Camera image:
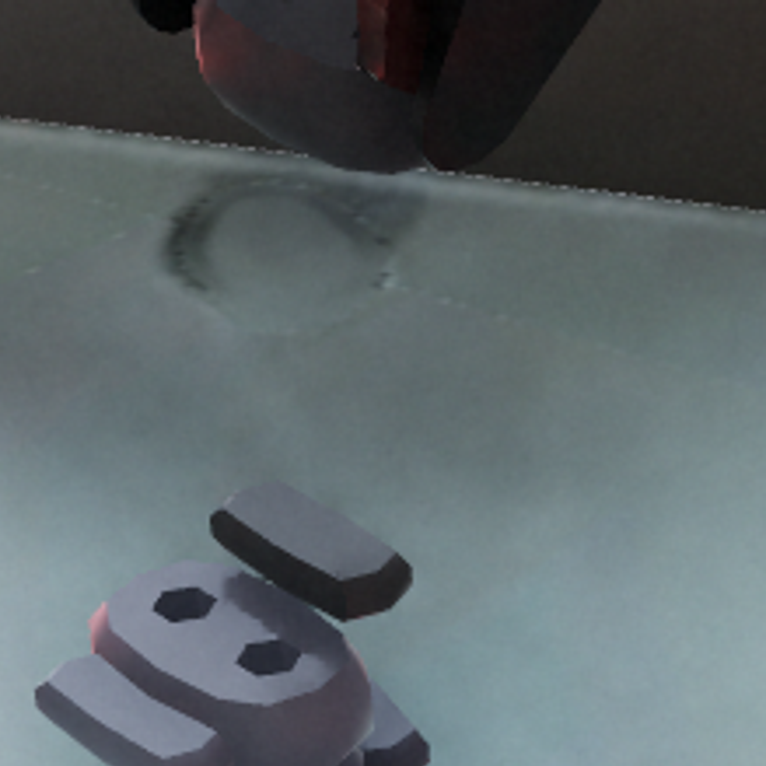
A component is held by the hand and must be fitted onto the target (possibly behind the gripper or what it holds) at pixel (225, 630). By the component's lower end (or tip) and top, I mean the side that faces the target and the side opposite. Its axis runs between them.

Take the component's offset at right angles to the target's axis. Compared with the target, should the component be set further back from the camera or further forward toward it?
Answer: Further forward

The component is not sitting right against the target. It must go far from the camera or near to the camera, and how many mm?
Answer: Near to the camera, by 7.5 mm.

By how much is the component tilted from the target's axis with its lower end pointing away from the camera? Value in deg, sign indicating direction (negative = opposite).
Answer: +1.2

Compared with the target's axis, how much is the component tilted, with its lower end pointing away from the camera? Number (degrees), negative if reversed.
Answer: +1.2

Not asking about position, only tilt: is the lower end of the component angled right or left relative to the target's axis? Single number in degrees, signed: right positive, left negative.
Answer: 0.0
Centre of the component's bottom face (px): [346, 108]
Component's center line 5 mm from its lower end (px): [342, 39]
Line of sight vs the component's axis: 61.5°
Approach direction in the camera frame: [0.03, 0.82, 0.57]
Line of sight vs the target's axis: 55.7°
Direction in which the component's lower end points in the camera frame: [0.03, 0.81, 0.58]
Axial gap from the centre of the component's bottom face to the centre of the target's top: 34.8 mm
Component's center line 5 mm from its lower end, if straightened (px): [342, 38]
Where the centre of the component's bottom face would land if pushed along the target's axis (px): [373, 557]
